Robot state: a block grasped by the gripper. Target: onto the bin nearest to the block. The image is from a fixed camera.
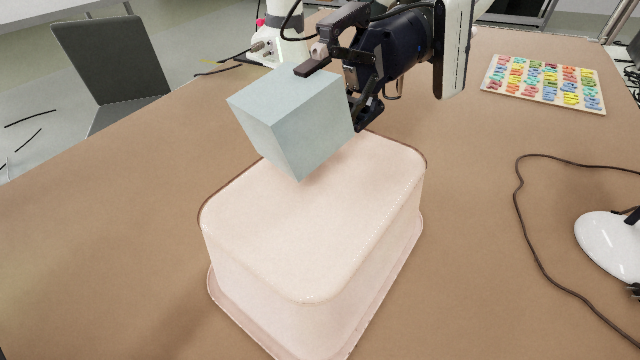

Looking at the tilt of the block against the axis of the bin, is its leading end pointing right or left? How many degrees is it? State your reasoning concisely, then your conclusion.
Leading end at (304, 144)
50 mm back along its center line: (290, 111)
If it were straight, that would be at (301, 108)
The difference has a component of 11.6 px left
At about 0.91 px/mm, that's 11.6 / 0.91 = 12.7 mm
Its rear end leans asin(12.7 / 50) = 15° that way, so its leading end points right
So: right, 15 degrees
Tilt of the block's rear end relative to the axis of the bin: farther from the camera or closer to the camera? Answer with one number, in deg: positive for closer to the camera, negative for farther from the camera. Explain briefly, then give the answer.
Leading end at (304, 144)
50 mm back along its center line: (290, 111)
If it were straight, that would be at (301, 108)
The difference has a component of 1.2 px closer to the camera
At about 0.47 px/mm, that's 1.2 / 0.47 = 2.6 mm
Its rear end leans asin(2.6 / 50) = 3° that way, so its leading end points farther from the camera
So: 3
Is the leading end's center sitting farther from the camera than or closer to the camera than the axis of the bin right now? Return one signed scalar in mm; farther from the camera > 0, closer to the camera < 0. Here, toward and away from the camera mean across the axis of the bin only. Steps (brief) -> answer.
Leading end at (304, 144), bin at (321, 183)
Gap along the axis ≈ 42.1 mm
Pushed straight on, it lands at (306, 170)
Its miss has a component of 13.8 px farther from the camera
Scale that way ≈ 0.53 px/mm
Offset = 13.8 / 0.53 = 26.0 mm
So: 26.0
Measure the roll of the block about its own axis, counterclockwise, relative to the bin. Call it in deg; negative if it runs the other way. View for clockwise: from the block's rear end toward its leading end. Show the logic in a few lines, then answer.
Across its leading end, its midline runs from (276, 167) to (330, 123)
Matched to the bin, that would run from (281, 169) to (325, 121)
So it's rolled about 12° clockwise
So: -12
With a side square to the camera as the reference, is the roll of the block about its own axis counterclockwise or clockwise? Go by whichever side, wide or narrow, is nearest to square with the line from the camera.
counterclockwise
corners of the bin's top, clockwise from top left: (204, 213), (325, 121), (419, 157), (314, 295)
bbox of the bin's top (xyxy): [204, 121, 419, 295]
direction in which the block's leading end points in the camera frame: [0.27, 0.64, 0.72]
